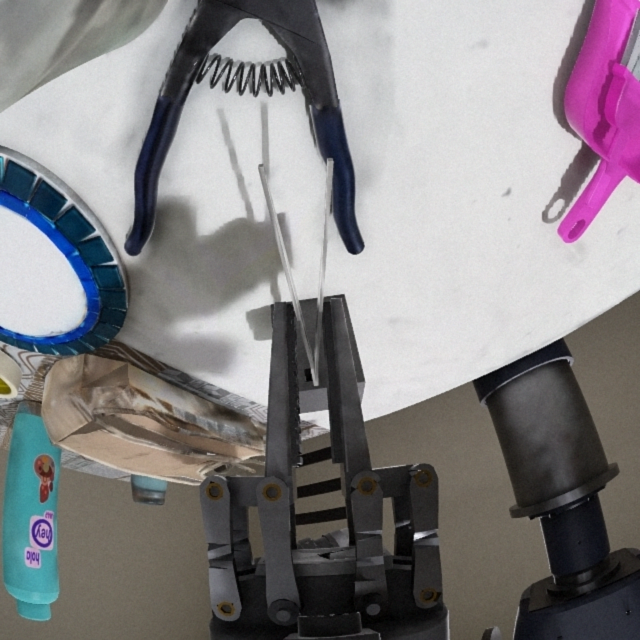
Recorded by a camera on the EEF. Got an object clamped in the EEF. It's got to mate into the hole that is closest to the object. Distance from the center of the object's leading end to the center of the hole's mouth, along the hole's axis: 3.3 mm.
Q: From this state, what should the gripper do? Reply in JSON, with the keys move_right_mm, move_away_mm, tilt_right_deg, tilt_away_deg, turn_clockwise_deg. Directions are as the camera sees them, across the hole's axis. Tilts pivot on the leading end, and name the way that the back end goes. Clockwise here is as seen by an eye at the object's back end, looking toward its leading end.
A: {"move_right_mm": -3.5, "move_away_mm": 6.5, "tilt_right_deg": -1, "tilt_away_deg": -1, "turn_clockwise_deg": -4}
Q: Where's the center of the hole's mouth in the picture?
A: x=309, y=374
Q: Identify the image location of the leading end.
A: x=315, y=381
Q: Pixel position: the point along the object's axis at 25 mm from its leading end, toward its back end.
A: x=313, y=361
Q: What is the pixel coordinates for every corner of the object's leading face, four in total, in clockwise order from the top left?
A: x=313, y=376, x=317, y=375, x=318, y=386, x=314, y=386
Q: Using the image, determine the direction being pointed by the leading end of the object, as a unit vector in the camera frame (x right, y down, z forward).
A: [0.03, 0.58, 0.81]
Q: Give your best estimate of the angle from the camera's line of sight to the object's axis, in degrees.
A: 25°
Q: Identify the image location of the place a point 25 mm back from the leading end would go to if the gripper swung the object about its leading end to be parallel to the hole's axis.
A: x=313, y=361
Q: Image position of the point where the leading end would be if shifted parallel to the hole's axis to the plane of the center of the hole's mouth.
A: x=316, y=383
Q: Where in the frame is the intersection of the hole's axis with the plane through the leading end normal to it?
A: x=308, y=372
